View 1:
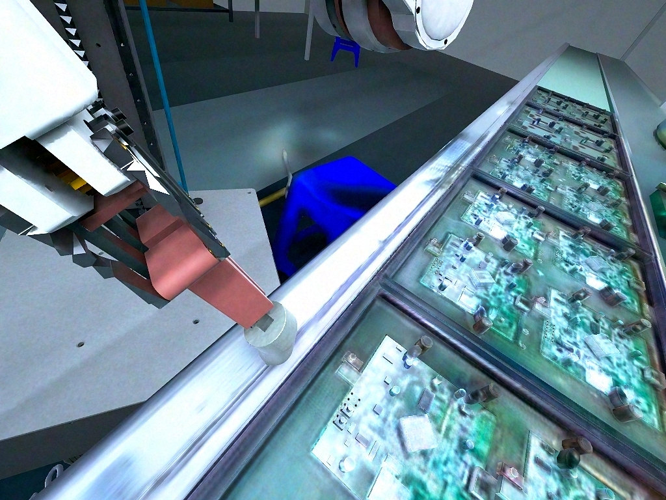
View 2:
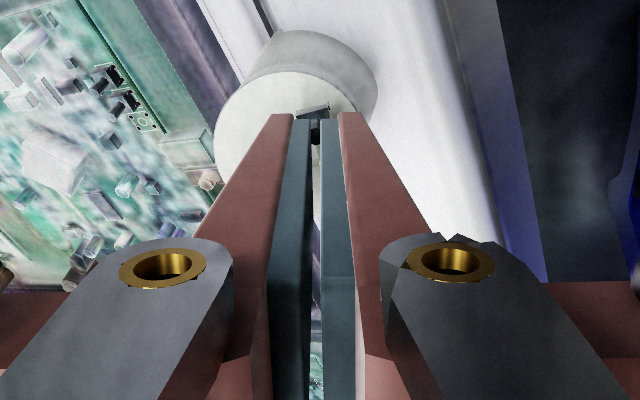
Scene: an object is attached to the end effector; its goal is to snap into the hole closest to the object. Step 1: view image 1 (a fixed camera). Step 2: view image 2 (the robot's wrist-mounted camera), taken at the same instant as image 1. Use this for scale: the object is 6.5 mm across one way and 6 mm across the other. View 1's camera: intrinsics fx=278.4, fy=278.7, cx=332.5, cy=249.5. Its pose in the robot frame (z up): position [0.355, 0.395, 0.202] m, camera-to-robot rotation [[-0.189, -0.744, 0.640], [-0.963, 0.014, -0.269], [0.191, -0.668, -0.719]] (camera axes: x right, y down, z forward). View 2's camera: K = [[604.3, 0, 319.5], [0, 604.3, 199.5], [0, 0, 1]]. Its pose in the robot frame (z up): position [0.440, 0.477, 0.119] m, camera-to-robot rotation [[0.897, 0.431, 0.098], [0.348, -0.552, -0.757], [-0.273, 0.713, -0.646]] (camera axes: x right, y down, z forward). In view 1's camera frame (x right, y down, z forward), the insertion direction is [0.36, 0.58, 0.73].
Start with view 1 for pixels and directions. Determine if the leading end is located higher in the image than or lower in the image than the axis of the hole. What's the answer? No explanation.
lower
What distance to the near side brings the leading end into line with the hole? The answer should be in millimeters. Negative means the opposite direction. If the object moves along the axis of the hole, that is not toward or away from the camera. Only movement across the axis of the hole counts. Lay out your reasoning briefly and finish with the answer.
View 1: leading end at (251, 322), hole at (264, 322)
View 2: leading end at (316, 118), hole at (289, 148)
Let g be the gap along the axis, d the offset away from view 1's camera, and s the offset downward in view 1
s ≈ 4.4 mm
In view 1 it looks 6.4 mm out along the axis: 0.67 g + 0.75 d - 0.01 s = 6.4
In view 2 it looks 3.4 mm across the axis (right is positive): 0.84 d - 0.55 s = 3.4
Solving: g = 1.9 mm, d = 6.9 mm
Final answer: 6.9
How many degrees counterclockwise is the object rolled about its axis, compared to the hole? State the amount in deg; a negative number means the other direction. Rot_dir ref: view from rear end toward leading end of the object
1
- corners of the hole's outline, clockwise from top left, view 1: (264, 312), (274, 319), (264, 332), (254, 325)
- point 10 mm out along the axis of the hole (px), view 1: (255, 316)
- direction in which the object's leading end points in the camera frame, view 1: [0.29, 0.65, 0.70]
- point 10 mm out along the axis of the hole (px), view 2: (286, 161)
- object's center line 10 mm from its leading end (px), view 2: (315, 135)
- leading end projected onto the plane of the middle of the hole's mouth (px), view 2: (316, 117)
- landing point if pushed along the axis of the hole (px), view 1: (253, 323)
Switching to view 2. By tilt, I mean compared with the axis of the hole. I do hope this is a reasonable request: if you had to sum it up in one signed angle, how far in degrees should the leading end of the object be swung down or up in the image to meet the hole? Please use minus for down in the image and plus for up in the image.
-6°
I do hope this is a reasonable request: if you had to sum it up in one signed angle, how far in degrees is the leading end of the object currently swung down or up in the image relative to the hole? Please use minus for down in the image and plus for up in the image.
+6°
